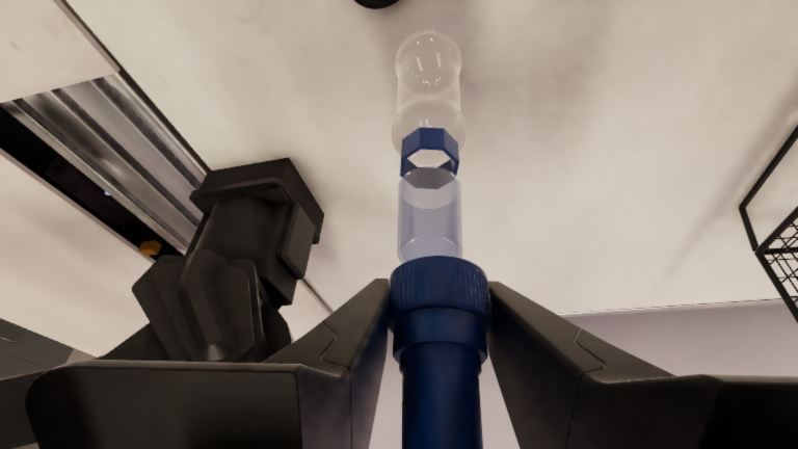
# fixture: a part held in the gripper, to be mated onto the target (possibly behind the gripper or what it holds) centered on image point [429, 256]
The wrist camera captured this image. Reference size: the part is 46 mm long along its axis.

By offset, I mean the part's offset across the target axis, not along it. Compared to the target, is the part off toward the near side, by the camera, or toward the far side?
Toward the near side, 2 mm.

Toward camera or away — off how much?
2 mm toward the camera.

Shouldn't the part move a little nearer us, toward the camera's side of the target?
No

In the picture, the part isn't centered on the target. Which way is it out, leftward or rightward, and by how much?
Rightward, 2 mm

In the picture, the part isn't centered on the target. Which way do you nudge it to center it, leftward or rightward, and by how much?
Leftward, 2 mm
